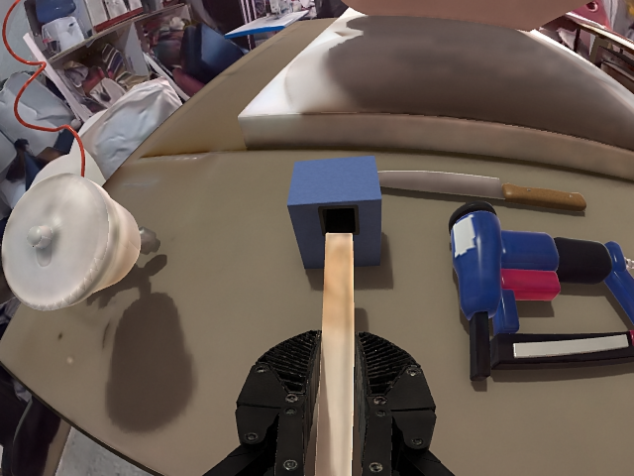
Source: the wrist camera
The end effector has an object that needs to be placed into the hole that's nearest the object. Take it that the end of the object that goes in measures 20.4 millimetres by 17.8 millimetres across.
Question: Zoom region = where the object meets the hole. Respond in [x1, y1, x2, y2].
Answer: [260, 160, 440, 340]
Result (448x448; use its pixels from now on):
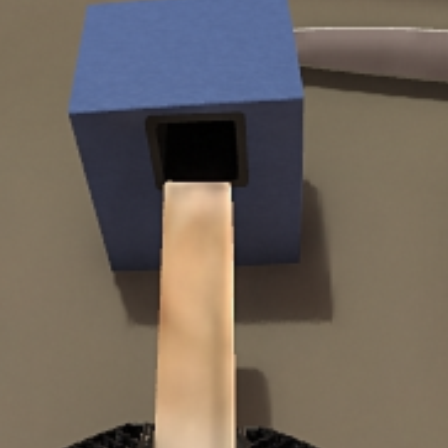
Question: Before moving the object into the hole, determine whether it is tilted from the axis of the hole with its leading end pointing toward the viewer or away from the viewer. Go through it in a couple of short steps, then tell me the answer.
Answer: If it were straight, the object would be seen about 48° from end-on
It's seen about 56° from end-on
Its rear end leans 56 - 48 = 8° away from the viewer, so its leading end points toward the viewer
Answer: Toward
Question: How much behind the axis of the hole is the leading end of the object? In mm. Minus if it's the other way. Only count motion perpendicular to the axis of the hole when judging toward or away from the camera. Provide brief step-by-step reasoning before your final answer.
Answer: Leading end at (198, 200), hole at (198, 152)
Gap along the axis ≈ 24.5 mm
Pushed straight in, it lands at (198, 138)
Its miss has a component of 14.6 px toward the viewer
Scale that way ≈ 2.41 px/mm
Offset = 14.6 / 2.41 = 6.1 mm
Answer: -6.1
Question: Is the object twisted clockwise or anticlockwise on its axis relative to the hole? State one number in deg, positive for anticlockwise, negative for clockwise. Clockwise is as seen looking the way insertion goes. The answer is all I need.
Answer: -3
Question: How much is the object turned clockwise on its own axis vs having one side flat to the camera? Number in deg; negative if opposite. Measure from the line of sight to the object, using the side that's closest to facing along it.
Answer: -2
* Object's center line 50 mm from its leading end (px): (195, 374)
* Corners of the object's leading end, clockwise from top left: (164, 180), (231, 179), (230, 219), (169, 219)
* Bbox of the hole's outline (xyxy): [154, 118, 239, 184]
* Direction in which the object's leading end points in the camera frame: [0.05, -0.83, 0.56]
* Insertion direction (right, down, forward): [0.05, -0.74, 0.67]
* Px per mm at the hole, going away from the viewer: 2.4
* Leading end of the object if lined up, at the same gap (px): (198, 215)
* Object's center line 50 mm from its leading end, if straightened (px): (198, 361)
